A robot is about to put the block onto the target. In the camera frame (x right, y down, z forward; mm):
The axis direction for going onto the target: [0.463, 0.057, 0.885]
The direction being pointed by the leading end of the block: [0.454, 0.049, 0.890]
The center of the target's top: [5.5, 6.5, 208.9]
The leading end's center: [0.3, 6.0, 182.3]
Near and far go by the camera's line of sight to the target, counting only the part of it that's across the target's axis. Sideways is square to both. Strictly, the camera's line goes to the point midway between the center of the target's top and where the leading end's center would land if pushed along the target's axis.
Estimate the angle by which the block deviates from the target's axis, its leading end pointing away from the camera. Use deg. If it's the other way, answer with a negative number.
1

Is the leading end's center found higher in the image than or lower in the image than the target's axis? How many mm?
Lower, 1 mm

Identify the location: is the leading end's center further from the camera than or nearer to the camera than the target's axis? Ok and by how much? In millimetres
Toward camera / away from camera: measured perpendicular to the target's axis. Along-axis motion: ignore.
Nearer, 8 mm
